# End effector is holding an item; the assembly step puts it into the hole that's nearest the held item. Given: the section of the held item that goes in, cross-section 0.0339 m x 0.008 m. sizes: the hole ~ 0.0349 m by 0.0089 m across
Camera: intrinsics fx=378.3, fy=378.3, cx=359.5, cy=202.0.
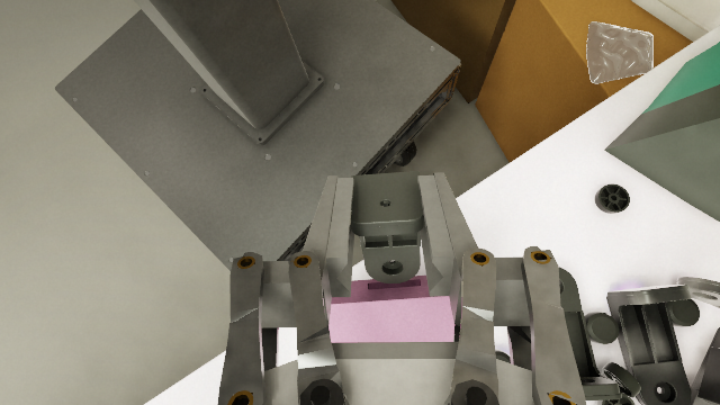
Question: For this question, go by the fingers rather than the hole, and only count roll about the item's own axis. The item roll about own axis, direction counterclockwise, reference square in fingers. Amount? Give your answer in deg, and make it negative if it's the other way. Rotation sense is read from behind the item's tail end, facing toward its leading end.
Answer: 0
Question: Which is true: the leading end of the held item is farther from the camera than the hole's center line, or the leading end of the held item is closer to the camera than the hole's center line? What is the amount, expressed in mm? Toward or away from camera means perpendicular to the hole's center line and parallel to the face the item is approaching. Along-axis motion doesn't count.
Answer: 0.2 mm closer
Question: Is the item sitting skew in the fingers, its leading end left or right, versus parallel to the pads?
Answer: Right
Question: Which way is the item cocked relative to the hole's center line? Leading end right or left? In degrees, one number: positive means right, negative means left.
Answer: 0
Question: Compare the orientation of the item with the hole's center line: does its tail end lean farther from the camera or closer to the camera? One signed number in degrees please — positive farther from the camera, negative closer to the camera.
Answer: -23
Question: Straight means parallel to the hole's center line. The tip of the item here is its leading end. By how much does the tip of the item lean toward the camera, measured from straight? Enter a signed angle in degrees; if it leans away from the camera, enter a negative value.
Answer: -23°
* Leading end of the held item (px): (393, 279)
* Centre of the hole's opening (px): (393, 284)
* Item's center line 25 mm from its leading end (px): (391, 253)
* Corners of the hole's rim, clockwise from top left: (367, 283), (419, 279), (421, 285), (367, 289)
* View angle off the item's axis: 39°
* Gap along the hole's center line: 3.5 mm
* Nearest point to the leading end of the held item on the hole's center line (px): (393, 279)
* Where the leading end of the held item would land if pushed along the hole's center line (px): (394, 284)
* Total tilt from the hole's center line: 23°
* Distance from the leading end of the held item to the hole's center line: 0.3 mm
